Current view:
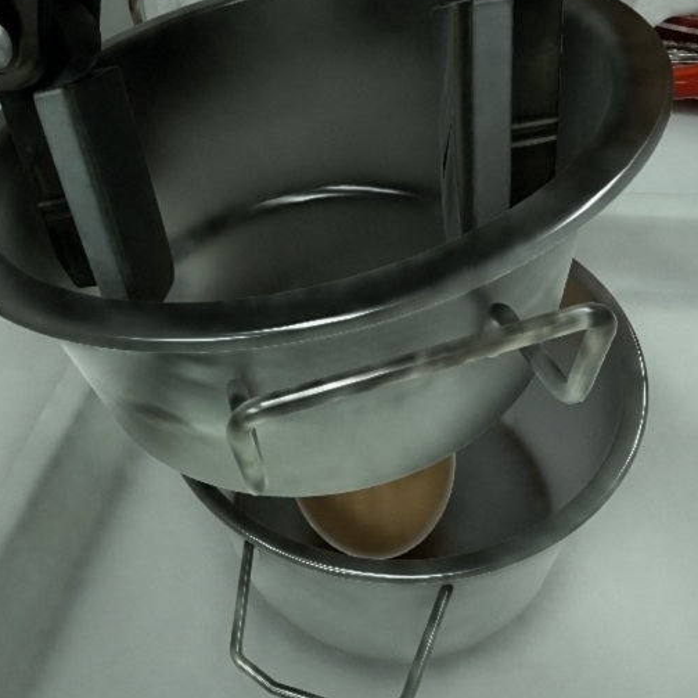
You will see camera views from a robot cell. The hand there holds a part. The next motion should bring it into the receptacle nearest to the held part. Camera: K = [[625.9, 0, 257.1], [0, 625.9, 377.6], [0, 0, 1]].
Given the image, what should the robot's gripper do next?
Tilt the part's back end 2.8° to the right and 3.4° toward the viewer, pivoting on its lower end. Move the part 13.5 mm to the right and 1.6 mm toward the viewer. Then guide it straight in.
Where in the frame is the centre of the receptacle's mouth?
[384, 350]
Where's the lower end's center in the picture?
[313, 316]
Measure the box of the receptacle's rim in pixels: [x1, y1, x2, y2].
[172, 212, 626, 557]
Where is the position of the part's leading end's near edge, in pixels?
[316, 499]
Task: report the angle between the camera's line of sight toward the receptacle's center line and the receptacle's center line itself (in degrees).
40.4
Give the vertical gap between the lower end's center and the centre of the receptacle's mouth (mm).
10.1
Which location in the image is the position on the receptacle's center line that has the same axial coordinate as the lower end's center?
[383, 316]
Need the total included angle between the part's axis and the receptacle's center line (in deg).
4.4
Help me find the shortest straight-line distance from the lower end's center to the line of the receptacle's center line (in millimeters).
13.6
